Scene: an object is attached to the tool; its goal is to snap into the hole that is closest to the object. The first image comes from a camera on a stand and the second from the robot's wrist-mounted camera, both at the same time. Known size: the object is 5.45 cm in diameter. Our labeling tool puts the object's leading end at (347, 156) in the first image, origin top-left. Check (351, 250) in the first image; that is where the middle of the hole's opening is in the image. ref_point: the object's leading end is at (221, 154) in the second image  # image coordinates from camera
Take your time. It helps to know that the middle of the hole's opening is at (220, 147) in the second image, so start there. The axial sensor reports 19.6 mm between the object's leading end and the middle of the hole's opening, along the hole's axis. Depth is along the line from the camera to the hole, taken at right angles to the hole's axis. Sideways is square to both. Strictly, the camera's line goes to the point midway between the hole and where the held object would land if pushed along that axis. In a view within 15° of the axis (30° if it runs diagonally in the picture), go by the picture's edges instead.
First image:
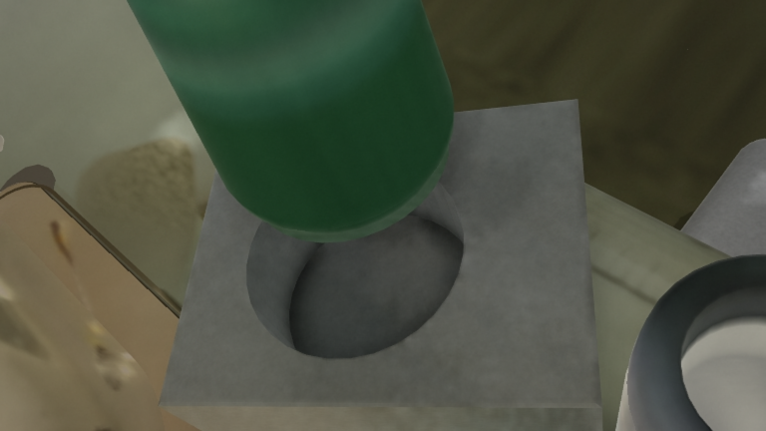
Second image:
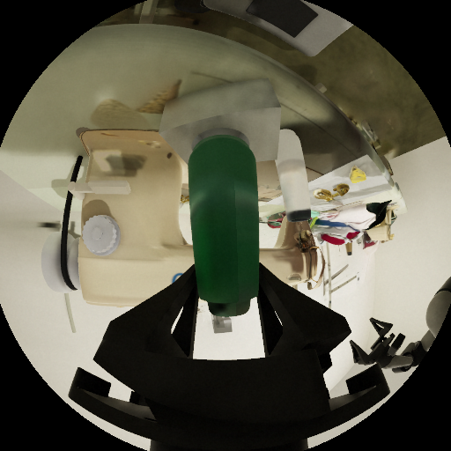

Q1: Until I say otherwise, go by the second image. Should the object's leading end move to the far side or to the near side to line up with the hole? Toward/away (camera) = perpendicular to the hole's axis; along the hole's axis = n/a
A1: Far side
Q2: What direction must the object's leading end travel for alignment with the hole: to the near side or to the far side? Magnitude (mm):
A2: Far side, 15 mm
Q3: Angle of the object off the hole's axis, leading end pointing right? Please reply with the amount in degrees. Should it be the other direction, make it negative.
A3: 0
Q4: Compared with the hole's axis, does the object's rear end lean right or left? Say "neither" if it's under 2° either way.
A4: neither
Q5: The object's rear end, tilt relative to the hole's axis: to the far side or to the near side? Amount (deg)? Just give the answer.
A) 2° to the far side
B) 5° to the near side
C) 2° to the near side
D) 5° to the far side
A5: B
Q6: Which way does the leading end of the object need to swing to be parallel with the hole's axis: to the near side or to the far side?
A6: Near side
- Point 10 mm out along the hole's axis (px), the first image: (338, 230)
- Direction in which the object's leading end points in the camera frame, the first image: [0.24, 0.58, 0.78]
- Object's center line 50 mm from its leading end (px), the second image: (224, 210)
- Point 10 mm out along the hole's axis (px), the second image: (221, 155)
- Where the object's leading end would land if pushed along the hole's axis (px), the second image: (220, 137)
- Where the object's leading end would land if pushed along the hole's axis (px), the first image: (370, 200)
